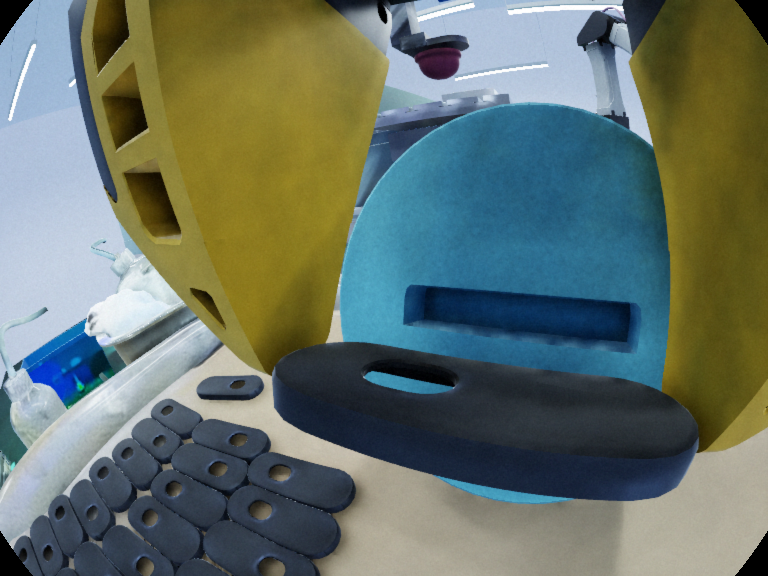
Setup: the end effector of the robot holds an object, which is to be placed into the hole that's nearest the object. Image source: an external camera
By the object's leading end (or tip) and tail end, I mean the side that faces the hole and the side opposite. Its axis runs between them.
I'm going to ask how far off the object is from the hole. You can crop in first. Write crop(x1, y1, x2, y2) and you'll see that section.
crop(280, 136, 720, 576)
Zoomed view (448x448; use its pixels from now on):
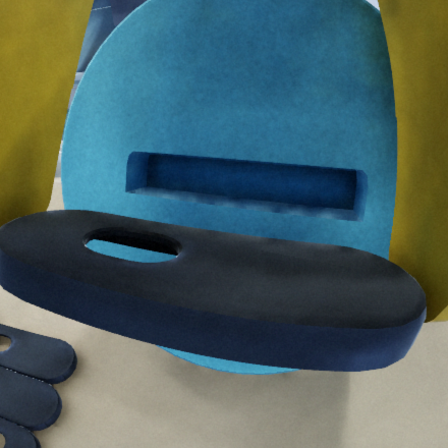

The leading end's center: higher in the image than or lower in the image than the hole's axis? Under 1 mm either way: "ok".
lower

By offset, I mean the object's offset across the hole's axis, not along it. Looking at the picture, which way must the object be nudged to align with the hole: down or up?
Up

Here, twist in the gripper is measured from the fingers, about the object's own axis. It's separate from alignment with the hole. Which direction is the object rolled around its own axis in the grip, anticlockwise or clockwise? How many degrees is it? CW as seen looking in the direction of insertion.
1 degree anticlockwise

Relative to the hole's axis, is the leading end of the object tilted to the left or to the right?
left

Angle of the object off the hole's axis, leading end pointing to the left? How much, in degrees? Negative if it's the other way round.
8

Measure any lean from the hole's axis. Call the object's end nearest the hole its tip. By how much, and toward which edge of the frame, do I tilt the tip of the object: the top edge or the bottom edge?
3° toward the bottom edge

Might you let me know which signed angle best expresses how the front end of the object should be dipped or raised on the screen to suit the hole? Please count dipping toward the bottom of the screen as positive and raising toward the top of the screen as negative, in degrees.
+3°

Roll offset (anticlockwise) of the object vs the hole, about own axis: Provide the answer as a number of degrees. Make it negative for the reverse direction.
-2

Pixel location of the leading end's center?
(214, 243)

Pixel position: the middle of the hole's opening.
(240, 184)

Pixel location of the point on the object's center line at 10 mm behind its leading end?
(204, 275)

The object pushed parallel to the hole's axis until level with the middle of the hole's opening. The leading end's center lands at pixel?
(245, 204)

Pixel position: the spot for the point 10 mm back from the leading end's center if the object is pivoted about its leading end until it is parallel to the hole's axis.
(191, 270)

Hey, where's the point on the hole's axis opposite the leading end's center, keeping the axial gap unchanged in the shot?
(207, 210)
